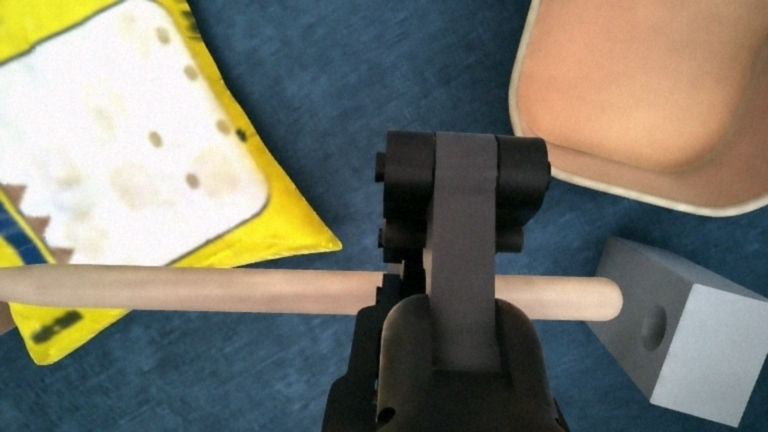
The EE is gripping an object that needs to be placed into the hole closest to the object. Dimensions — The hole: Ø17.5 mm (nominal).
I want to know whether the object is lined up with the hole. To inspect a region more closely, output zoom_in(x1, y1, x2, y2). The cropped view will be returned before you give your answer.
zoom_in(438, 102, 768, 432)
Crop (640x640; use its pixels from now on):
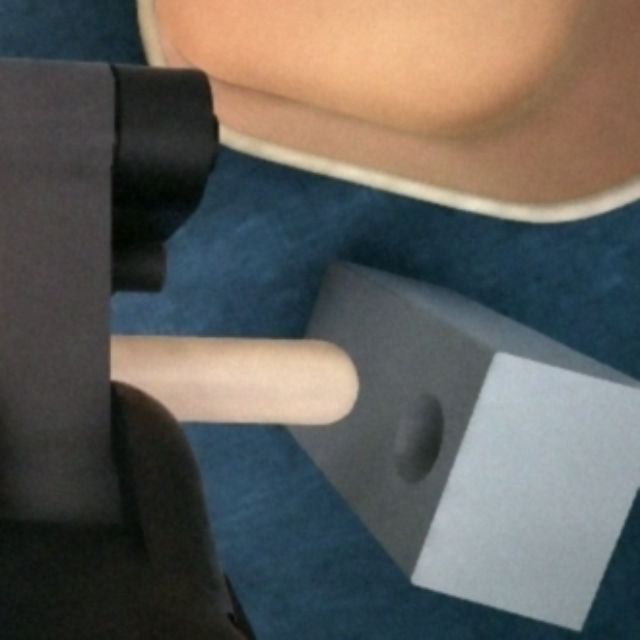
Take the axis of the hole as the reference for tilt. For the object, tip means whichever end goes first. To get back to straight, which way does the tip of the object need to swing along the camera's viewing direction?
Toward the camera
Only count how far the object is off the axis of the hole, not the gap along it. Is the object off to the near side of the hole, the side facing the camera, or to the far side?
near
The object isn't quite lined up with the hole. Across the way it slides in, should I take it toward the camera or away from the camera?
away
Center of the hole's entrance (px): (418, 438)
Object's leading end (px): (347, 382)
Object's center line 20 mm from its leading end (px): (239, 380)
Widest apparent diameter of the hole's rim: 92 px
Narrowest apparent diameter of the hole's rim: 45 px
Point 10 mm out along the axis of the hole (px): (366, 423)
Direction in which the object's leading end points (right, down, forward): [1.00, 0.04, 0.07]
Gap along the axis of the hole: 19.0 mm
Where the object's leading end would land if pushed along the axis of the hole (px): (451, 411)
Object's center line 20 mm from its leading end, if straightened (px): (239, 353)
